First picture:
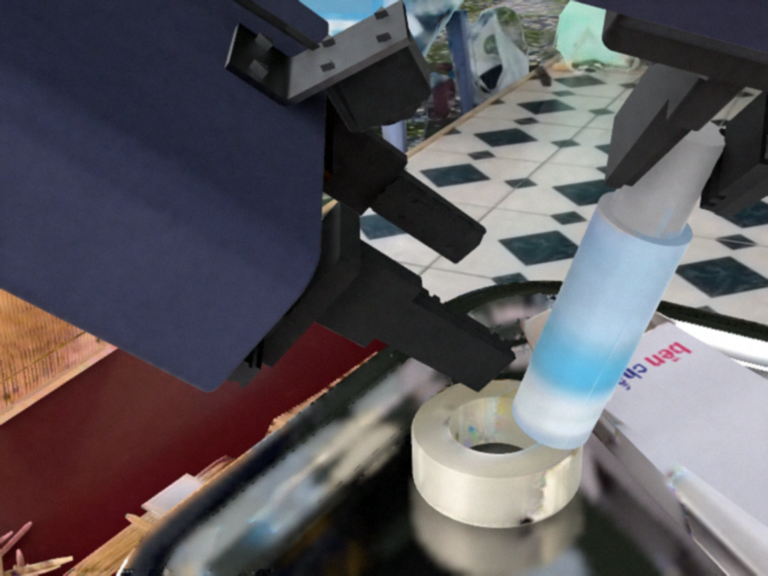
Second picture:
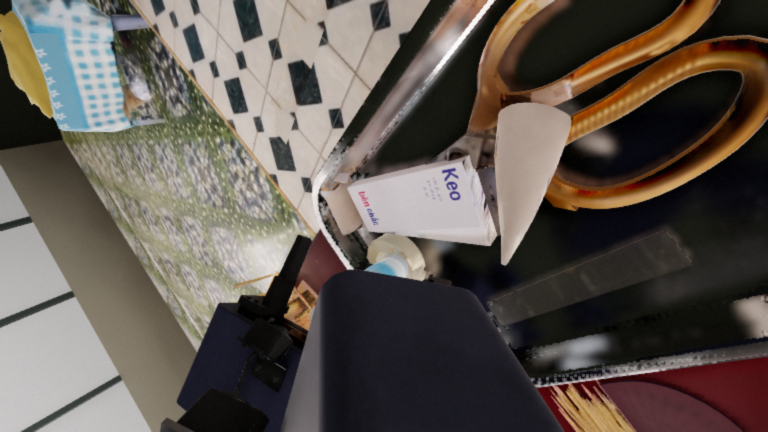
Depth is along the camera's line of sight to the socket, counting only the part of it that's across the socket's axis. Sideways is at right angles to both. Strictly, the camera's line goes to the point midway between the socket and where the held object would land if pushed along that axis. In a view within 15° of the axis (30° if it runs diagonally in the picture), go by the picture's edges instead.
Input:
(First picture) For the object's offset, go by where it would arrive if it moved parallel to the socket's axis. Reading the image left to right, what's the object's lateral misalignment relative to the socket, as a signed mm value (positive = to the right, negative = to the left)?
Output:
+14.3 mm
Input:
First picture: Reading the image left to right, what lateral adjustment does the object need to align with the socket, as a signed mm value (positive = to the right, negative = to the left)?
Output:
-14.3 mm
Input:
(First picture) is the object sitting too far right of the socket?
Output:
yes
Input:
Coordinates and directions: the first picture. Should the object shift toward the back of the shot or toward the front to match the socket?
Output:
Toward the back
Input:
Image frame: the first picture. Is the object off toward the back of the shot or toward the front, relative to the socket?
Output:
Toward the front
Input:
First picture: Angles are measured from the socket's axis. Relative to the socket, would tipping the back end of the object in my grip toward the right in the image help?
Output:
No
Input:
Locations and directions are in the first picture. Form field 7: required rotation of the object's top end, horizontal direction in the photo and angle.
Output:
Left, 16.7°
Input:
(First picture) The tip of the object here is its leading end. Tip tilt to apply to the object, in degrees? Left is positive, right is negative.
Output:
-16.7°
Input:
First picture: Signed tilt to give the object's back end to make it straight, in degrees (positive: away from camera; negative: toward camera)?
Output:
+7.4°
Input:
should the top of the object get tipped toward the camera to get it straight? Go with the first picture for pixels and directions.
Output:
no
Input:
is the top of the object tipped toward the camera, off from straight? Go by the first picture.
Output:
yes
